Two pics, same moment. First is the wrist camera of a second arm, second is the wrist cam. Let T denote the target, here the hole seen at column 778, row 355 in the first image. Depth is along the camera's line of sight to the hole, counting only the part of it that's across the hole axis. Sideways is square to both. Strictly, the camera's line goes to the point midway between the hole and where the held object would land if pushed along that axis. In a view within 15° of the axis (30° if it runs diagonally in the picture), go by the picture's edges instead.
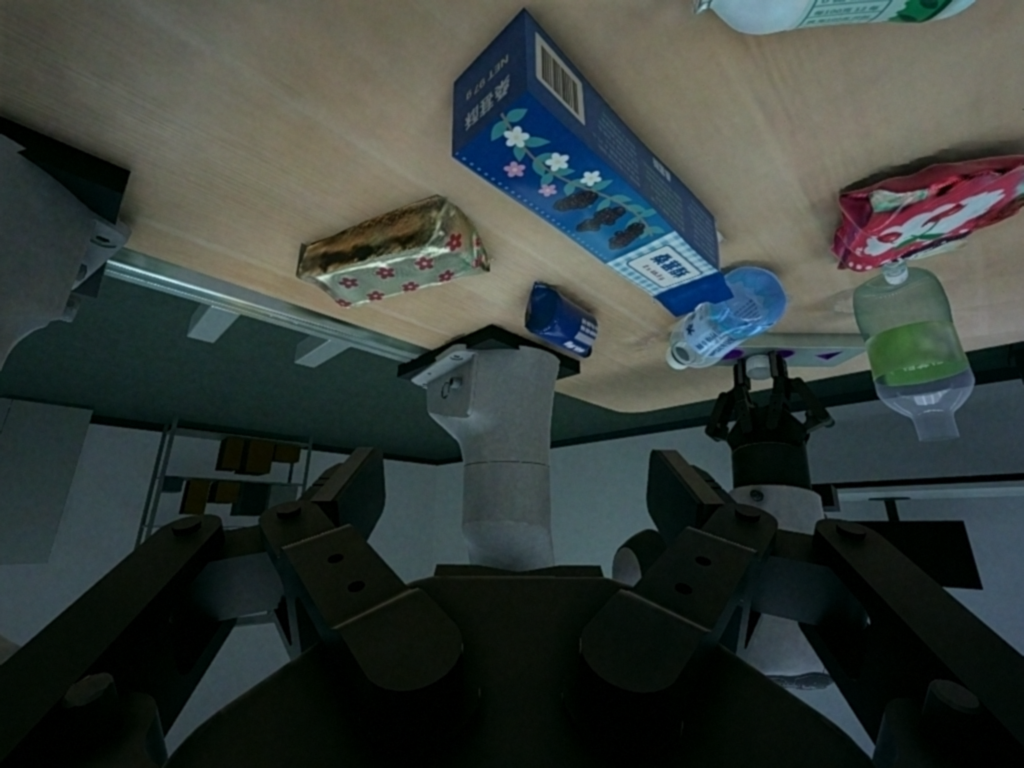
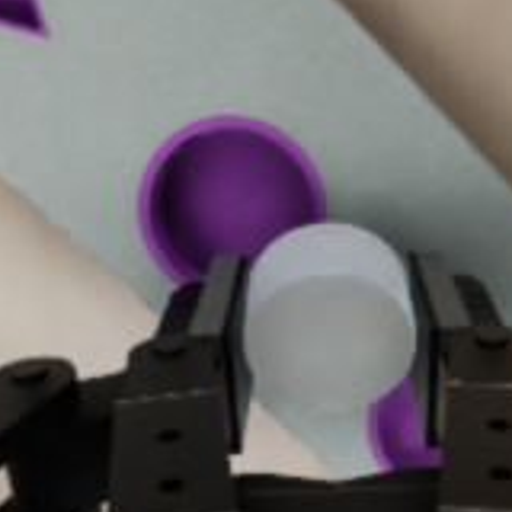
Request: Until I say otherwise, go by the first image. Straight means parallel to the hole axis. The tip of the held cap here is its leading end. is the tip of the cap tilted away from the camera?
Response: yes
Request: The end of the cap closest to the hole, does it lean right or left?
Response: It leans right.
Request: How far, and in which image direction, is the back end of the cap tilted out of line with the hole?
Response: 5° to the left
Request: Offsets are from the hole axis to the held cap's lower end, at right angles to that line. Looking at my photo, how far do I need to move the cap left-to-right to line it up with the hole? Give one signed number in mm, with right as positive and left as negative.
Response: +21.4 mm
